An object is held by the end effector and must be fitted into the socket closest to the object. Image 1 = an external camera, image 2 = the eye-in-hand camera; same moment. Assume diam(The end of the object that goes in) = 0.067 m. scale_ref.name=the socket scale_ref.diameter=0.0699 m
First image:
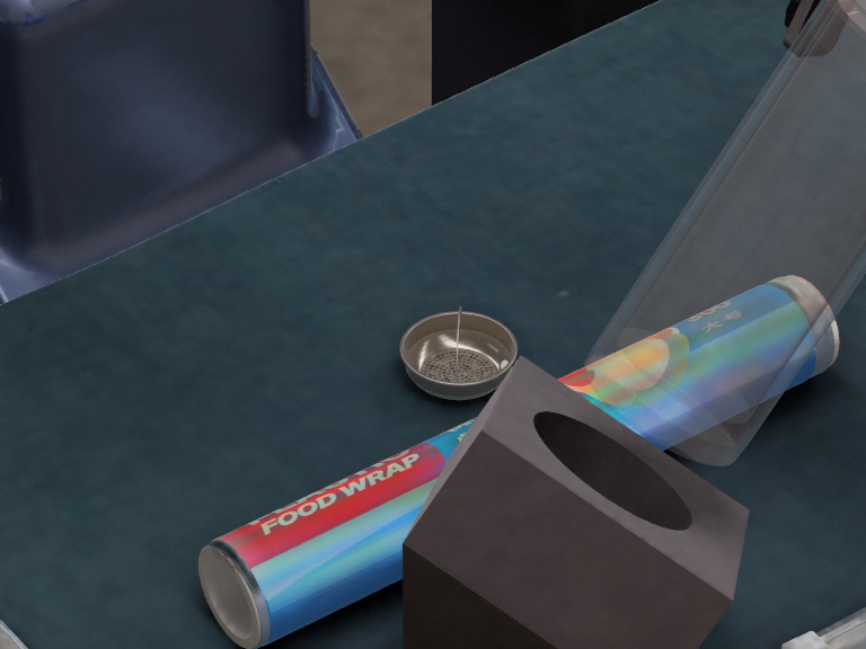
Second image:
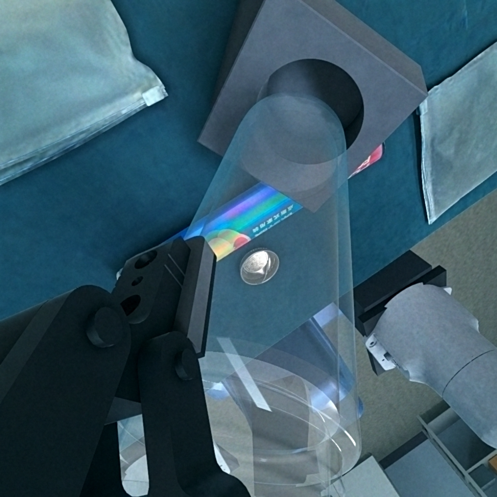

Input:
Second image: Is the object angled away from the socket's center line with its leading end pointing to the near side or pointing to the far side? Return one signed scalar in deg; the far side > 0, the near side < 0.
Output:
4
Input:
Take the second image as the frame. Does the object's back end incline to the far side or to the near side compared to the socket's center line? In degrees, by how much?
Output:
Near side, 4°
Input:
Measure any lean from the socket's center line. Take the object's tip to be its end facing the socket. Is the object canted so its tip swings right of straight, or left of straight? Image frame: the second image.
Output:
Left
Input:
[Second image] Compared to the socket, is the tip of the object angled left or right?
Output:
Left.
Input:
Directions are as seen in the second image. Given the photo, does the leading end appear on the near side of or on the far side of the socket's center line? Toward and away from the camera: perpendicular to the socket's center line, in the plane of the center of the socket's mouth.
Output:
Far side
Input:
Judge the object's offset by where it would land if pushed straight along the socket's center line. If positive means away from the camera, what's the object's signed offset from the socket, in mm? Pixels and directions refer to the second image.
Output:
+9 mm
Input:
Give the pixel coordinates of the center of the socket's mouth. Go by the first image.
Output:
(613, 470)
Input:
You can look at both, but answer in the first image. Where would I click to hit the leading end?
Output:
(659, 410)
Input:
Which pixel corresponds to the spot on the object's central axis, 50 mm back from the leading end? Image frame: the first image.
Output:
(732, 302)
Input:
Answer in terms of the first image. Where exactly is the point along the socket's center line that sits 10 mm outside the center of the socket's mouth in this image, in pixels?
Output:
(628, 448)
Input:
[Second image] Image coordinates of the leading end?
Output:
(289, 146)
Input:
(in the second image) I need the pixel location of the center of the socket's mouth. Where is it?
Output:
(307, 117)
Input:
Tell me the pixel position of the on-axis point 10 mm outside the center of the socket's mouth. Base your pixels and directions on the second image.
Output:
(305, 124)
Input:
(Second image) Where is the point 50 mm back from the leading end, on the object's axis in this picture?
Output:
(280, 189)
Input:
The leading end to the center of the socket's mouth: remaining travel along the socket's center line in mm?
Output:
26 mm
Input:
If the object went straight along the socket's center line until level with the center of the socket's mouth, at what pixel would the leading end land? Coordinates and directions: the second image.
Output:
(296, 127)
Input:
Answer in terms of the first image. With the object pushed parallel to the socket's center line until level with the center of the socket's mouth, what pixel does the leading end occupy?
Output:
(620, 466)
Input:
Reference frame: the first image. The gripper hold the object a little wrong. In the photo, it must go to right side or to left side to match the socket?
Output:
Left side
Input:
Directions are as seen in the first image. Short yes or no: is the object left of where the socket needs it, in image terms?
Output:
No
